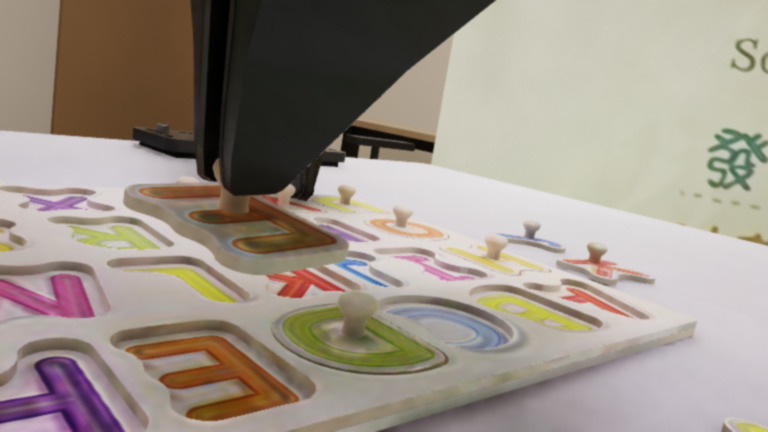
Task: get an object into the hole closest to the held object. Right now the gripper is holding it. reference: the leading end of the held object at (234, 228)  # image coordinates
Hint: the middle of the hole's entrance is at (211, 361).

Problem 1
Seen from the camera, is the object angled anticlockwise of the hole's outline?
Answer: Yes
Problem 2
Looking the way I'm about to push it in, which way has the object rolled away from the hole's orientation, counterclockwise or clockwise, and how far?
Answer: Counterclockwise, 9.0°.
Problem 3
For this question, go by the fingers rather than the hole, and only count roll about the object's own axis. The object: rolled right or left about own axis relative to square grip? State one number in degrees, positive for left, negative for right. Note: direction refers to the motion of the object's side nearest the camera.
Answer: -15.4
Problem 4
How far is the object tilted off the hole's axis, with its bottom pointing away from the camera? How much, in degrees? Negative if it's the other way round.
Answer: 5.3
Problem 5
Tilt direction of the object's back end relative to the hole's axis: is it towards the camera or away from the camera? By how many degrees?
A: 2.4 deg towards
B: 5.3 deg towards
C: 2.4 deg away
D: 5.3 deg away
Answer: B
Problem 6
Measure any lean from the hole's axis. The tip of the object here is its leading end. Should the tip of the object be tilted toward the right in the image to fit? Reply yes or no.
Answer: yes
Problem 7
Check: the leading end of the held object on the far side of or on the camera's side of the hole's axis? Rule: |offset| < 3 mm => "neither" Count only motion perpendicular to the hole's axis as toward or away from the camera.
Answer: neither
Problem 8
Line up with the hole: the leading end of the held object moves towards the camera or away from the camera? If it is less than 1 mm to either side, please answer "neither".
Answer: away
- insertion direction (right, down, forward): [-0.17, 0.97, 0.17]
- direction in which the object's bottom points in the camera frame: [-0.23, 0.94, 0.25]
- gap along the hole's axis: 31.1 mm
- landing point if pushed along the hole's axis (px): (217, 364)
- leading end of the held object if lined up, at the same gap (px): (228, 226)
